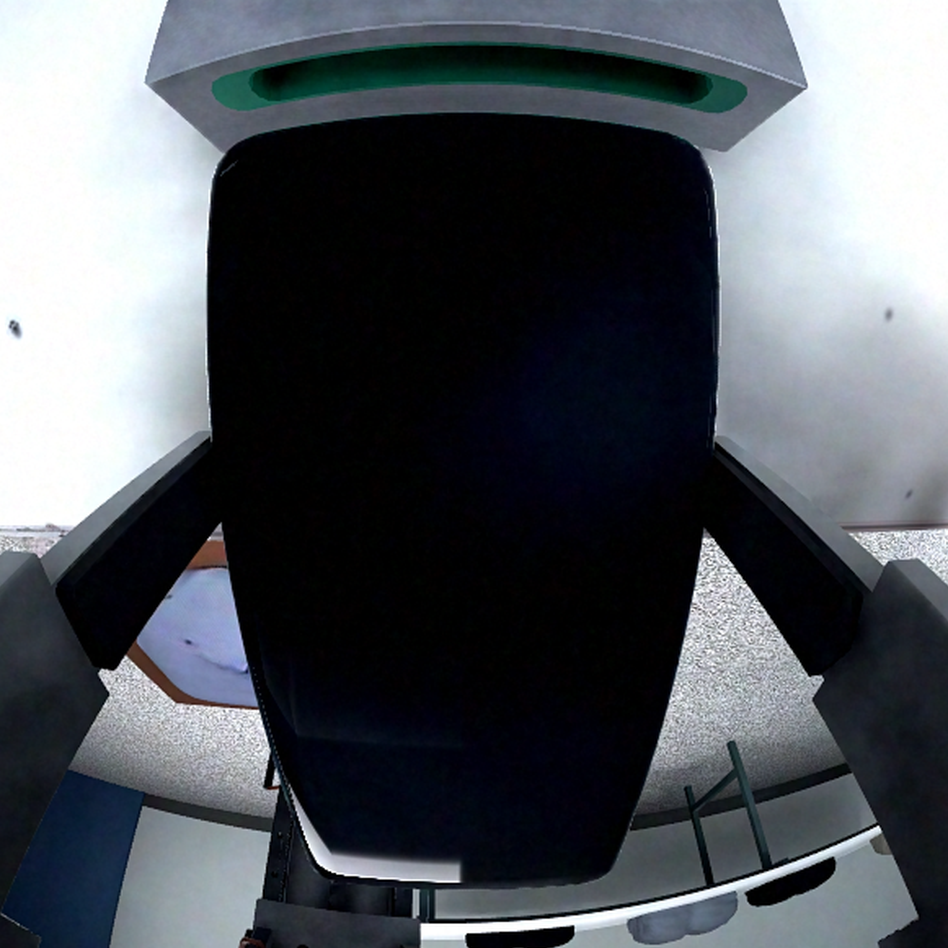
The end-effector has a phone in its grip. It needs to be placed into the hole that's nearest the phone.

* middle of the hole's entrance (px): (485, 64)
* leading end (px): (462, 117)
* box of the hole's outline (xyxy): [240, 74, 721, 107]
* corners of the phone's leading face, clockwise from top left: (232, 132), (693, 130), (673, 149), (252, 150)
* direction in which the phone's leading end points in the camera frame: [0.00, -0.96, -0.29]
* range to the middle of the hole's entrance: 9.7 cm
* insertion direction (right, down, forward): [-0.02, -0.97, -0.24]
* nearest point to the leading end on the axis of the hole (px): (488, 125)
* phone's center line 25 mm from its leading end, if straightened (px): (465, 255)
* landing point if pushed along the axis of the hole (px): (460, 55)
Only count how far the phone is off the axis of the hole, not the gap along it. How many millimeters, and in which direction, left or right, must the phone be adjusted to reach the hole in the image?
4.1 mm, right
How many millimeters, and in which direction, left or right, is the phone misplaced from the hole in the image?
4.1 mm, left
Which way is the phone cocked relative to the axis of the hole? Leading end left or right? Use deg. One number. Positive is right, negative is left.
+1.2
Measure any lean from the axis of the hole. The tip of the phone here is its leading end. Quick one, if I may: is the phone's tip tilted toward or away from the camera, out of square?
Toward
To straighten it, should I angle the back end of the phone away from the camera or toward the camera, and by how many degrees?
Toward the camera, 2.8 degrees
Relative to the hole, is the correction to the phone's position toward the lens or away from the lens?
Away from the lens
